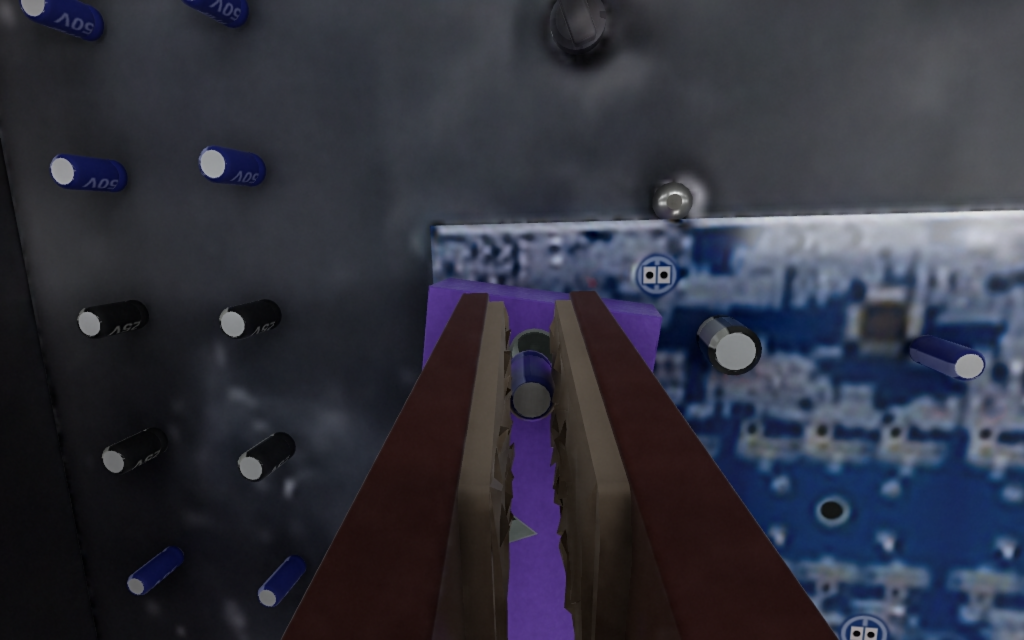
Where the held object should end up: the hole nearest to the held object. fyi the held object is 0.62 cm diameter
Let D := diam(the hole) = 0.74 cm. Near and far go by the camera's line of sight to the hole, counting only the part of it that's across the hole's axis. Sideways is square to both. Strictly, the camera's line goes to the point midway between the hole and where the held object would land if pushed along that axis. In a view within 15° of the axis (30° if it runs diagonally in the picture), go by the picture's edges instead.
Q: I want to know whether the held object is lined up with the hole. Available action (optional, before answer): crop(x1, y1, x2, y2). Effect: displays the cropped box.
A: crop(500, 330, 620, 450)
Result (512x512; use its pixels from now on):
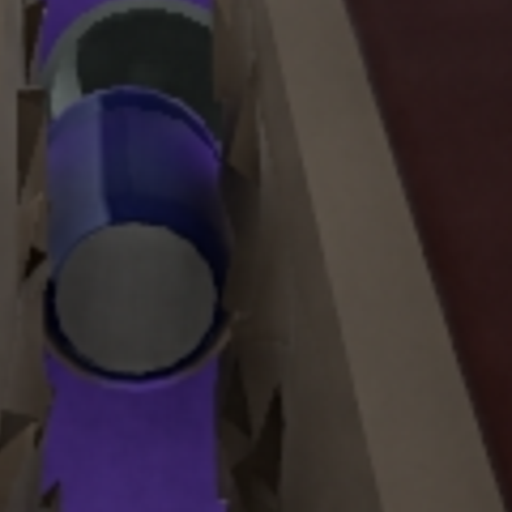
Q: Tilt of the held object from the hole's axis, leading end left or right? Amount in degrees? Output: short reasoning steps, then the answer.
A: Leading end at (126, 170)
10 mm back along its center line: (134, 286)
If it were straight, that would be at (87, 265)
The difference has a component of 52.1 px right
At about 34.41 px/mm, that's 52.1 / 34.41 = 1.5 mm
Its tail end leans asin(1.5 / 10) = 9° that way, so its leading end points left
Answer: 9 degrees left
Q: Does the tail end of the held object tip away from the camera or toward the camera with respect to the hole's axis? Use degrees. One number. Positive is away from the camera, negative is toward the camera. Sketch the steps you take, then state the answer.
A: Leading end at (126, 170)
10 mm back along its center line: (134, 286)
If it were straight, that would be at (87, 265)
The difference has a component of 2.4 px away from the camera
At about 32.48 px/mm, that's 2.4 / 32.48 = 0.1 mm
Its tail end leans asin(0.1 / 10) = 1° that way, so its leading end points toward the camera
Answer: 1
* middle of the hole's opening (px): (150, 105)
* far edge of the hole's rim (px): (113, 194)
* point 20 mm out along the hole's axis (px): (76, 278)
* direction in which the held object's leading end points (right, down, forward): [0.01, -0.25, 0.97]
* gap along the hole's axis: 8.7 mm
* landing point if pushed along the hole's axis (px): (153, 106)
